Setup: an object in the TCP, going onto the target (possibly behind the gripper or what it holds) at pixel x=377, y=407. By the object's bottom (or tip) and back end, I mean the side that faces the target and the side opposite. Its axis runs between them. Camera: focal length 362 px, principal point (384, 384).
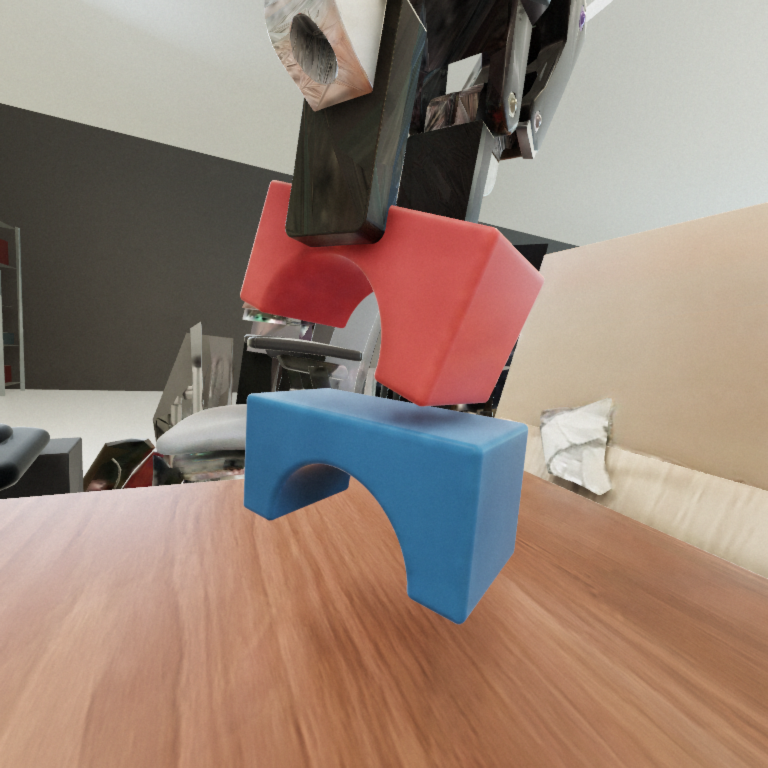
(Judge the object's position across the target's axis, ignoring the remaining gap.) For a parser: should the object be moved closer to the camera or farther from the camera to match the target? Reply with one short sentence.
It should be moved closer to the camera.

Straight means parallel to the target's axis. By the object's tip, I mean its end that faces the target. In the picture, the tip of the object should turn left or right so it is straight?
right

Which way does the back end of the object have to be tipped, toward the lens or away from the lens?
Away from the lens

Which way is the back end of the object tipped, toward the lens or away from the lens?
Toward the lens

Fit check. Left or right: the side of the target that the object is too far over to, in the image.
Left

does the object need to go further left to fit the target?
no
